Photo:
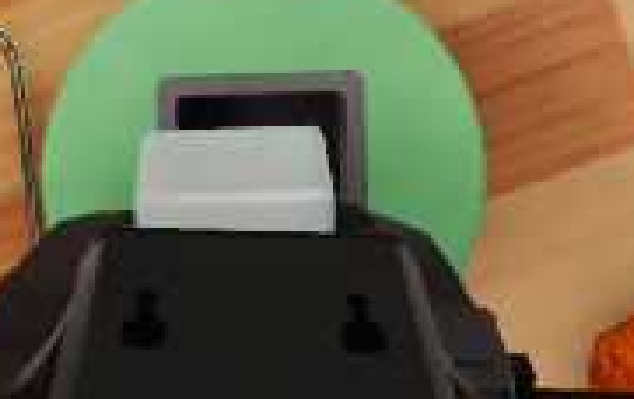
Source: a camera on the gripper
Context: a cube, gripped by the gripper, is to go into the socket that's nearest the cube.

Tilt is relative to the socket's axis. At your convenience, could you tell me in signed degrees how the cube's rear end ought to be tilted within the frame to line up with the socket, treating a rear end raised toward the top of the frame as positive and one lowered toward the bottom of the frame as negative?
+22°

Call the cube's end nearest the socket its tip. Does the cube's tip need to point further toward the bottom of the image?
Yes

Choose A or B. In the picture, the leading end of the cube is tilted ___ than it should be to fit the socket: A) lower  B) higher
B

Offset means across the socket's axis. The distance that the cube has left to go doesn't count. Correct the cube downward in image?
No

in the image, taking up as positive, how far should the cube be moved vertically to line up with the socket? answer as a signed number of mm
+3.7 mm

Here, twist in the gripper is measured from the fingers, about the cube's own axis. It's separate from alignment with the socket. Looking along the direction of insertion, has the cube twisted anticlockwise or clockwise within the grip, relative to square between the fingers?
anticlockwise

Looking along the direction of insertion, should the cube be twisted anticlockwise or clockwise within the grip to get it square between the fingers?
clockwise

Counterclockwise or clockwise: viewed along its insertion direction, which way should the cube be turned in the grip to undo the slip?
It should be turned clockwise in the grip.

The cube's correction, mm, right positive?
4.4 mm

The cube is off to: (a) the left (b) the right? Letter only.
a

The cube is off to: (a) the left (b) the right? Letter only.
a
